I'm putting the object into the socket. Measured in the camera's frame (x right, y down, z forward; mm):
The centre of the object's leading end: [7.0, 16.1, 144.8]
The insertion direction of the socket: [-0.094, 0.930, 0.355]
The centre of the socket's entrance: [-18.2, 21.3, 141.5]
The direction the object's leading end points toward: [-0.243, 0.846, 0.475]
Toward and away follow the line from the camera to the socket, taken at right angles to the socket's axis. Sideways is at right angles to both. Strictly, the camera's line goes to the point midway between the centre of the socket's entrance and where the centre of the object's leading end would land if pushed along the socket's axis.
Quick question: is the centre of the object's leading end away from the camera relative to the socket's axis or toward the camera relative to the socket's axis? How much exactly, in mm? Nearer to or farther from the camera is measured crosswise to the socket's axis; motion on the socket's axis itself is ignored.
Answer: 5.1 mm away

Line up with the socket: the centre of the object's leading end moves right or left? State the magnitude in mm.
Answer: 24.7 mm left

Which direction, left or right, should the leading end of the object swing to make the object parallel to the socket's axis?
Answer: right

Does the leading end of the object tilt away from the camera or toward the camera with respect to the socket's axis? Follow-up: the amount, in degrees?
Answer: 8° away
